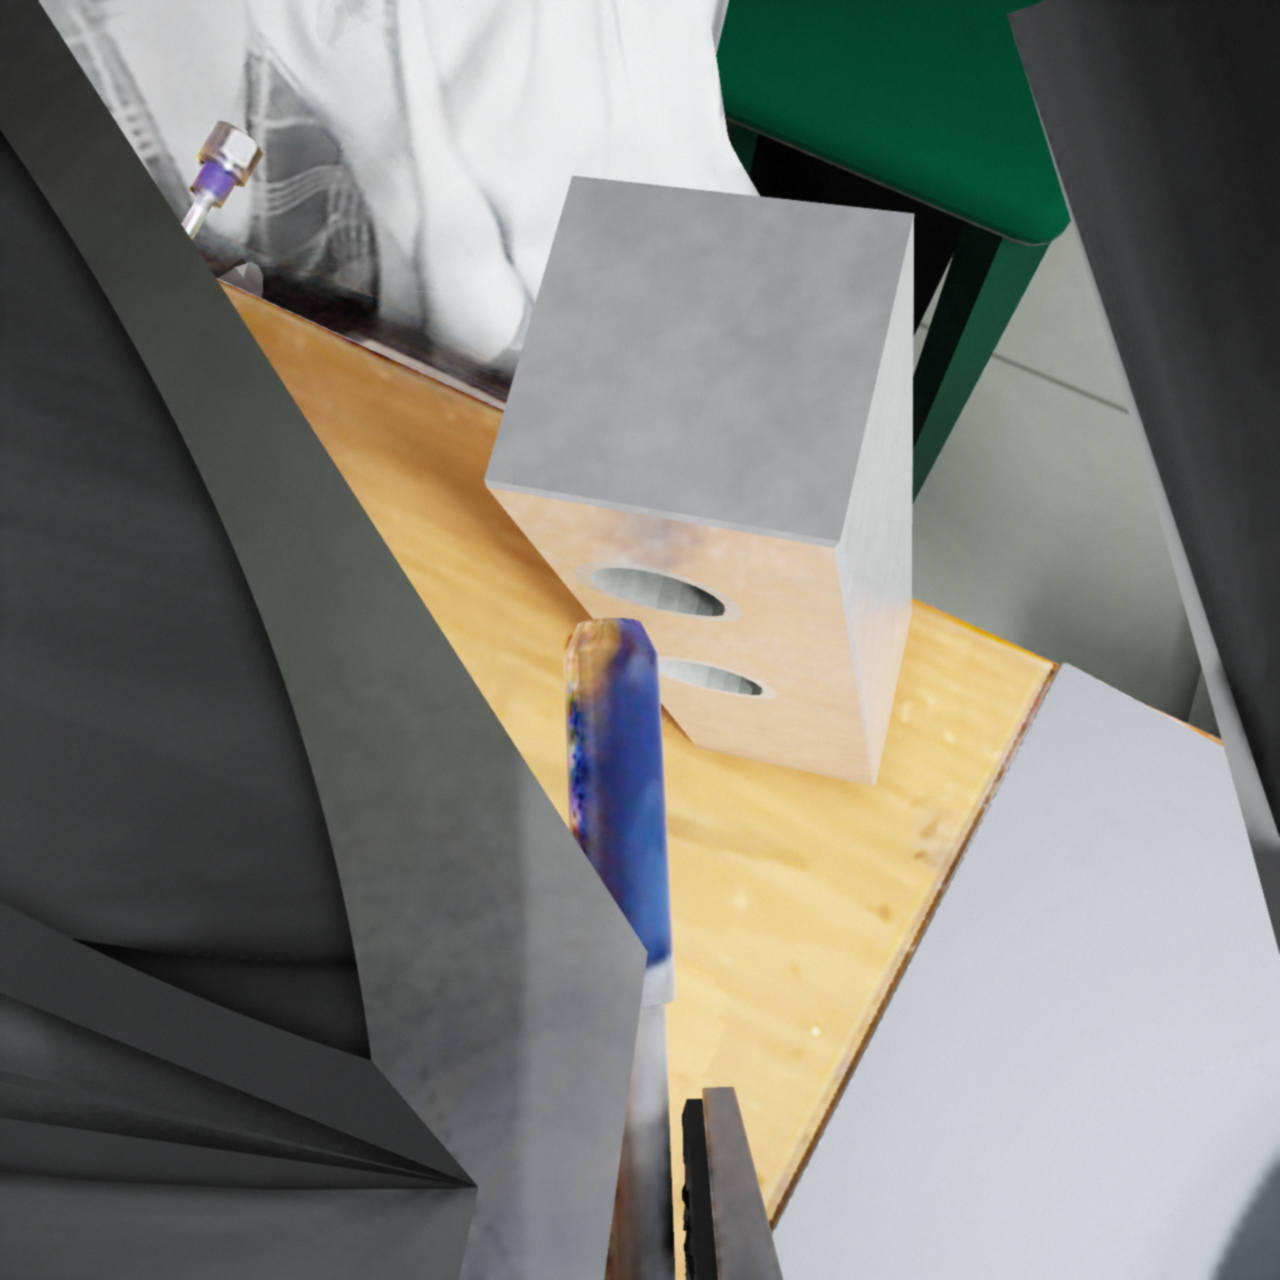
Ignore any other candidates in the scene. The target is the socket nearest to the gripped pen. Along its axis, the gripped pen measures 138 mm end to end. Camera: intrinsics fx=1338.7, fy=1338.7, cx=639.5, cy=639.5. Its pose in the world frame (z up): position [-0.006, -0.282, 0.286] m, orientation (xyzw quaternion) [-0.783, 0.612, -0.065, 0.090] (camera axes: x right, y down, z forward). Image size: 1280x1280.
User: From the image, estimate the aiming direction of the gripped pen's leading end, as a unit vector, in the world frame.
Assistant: [0.96, 0.28, 0.10]

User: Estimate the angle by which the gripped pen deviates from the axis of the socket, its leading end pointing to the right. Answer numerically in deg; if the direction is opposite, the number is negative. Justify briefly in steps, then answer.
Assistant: Leading end at (609, 622)
50 mm back along its center line: (624, 1030)
If it were straight, that would be at (505, 1022)
The difference has a component of 118.4 px to the right
At about 8.36 px/mm, that's 118.4 / 8.36 = 14.2 mm
Its tail end leans asin(14.2 / 50) = 16° that way, so its leading end points to the left
Answer: -16

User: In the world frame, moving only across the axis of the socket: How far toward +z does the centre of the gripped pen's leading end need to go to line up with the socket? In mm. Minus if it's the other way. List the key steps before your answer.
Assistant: Move to the right ≈ 5.1 mm, along [0.00, -1.00, -0.07]
Move further from the camera ≈ -0.5 mm, along [0.00, 0.07, -1.00]
z: 5.1 × -0.07 + -0.5 × -1.0 = 0.1 mm
Answer: 0.1

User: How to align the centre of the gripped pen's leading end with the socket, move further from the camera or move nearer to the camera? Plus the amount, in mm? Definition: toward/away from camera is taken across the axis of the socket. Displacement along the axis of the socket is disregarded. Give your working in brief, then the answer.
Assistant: Leading end at (609, 622), socket at (658, 593)
Gap along the axis ≈ 5.1 mm
Pushed straight in, it lands at (619, 584)
Its miss has a component of 0.9 px further from the camera
Scale that way ≈ 1.96 px/mm
Offset = 0.9 / 1.96 = 0.5 mm
Answer: Nearer, 0.5 mm

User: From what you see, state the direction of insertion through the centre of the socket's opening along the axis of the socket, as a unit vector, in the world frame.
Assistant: [1.00, 0.00, 0.00]

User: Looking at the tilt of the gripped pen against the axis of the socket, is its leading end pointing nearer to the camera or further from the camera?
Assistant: Nearer

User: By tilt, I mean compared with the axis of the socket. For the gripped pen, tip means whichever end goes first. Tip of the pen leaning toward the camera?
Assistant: Yes

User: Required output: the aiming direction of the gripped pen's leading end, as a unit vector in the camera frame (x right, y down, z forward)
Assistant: [-0.04, -0.99, 0.12]

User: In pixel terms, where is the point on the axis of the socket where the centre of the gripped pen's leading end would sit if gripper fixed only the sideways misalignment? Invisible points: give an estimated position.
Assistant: (649, 631)
